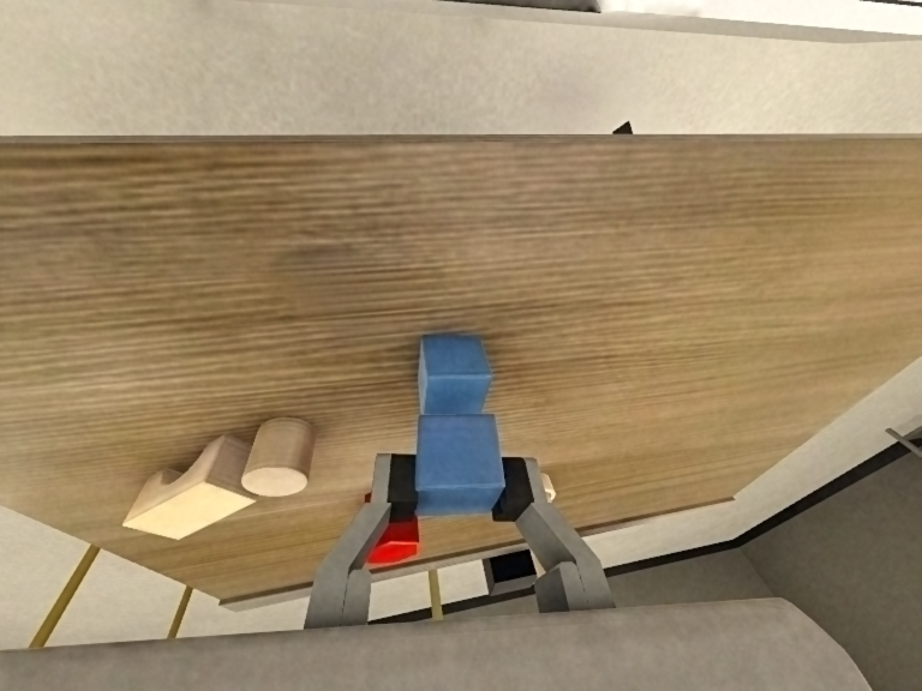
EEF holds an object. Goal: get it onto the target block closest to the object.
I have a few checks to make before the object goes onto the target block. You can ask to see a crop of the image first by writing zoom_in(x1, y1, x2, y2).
zoom_in(380, 330, 590, 540)
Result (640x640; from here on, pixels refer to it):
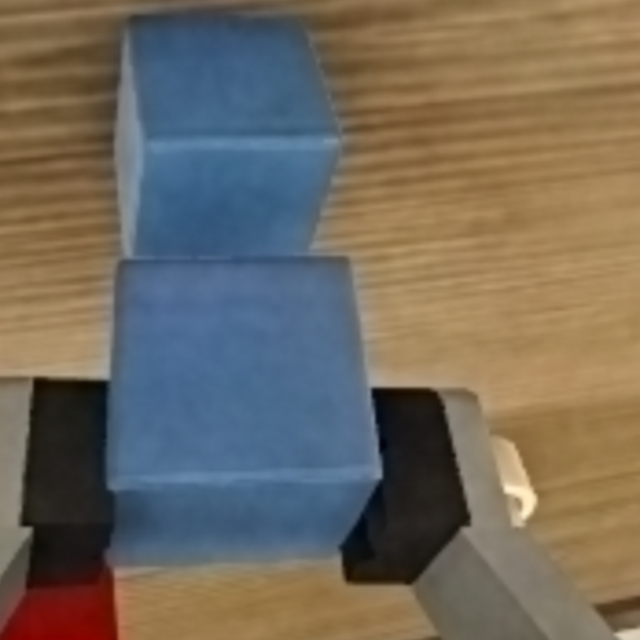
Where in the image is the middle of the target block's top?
[232, 214]
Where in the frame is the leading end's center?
[226, 308]
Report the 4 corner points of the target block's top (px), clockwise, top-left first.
[143, 146], [348, 141], [306, 271], [126, 281]
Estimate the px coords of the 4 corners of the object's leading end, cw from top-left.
[114, 251], [353, 251], [319, 355], [115, 358]
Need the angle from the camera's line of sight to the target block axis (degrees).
52°
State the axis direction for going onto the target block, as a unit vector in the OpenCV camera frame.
[-0.18, -0.65, 0.74]
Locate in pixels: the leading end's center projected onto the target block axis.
[252, 303]
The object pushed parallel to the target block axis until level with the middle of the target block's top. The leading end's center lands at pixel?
[209, 219]
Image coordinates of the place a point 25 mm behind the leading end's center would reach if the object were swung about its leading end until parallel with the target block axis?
[262, 493]
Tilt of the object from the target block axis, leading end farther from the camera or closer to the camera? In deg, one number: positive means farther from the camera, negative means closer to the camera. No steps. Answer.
-4
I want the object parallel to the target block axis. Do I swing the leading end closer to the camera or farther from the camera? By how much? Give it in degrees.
farther, 4°
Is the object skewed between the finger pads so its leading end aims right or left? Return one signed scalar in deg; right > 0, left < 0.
0
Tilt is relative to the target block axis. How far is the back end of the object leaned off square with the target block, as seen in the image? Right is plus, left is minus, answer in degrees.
-7°
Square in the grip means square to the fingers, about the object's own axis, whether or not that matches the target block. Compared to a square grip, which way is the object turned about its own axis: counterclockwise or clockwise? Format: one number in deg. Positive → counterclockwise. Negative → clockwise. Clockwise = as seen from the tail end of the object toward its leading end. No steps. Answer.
6
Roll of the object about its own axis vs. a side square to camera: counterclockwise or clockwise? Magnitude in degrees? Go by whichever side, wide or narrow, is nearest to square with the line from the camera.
clockwise, 6°
